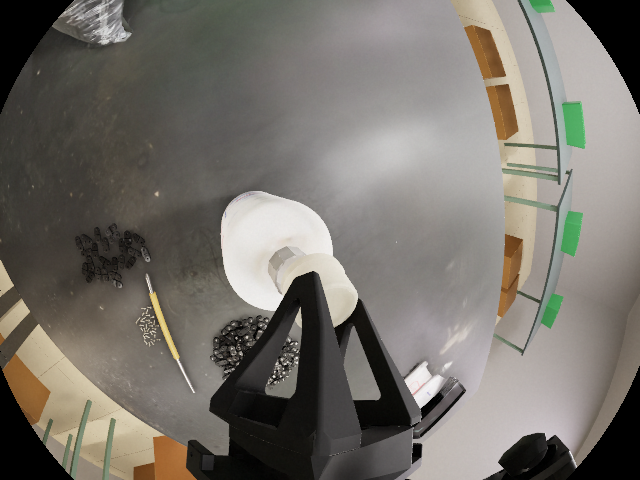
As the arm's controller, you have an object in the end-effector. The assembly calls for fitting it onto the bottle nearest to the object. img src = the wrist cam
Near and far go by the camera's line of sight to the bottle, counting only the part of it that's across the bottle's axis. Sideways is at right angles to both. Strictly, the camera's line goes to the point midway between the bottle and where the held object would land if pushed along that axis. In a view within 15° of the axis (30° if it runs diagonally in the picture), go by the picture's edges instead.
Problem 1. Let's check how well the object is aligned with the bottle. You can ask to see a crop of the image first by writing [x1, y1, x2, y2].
[250, 210, 360, 320]
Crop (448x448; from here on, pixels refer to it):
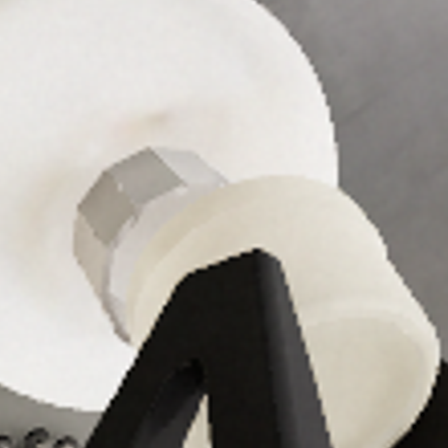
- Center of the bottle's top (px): (195, 276)
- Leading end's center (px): (253, 288)
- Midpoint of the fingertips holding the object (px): (331, 323)
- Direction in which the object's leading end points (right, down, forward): [-0.35, -0.49, 0.80]
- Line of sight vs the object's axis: 44.2 degrees
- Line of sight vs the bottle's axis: 30.8 degrees
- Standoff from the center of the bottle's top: 16.6 mm
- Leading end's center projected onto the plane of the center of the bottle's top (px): (213, 247)

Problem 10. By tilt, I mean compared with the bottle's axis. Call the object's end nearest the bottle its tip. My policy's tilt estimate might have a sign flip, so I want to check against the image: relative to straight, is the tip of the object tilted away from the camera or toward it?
The tip is tilted toward the camera.

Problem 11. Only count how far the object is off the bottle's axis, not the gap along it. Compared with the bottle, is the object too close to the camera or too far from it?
Too close

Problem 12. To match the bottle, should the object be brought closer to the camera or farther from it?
Farther

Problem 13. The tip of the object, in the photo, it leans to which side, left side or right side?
right

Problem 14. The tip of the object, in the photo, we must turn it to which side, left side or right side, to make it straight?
left
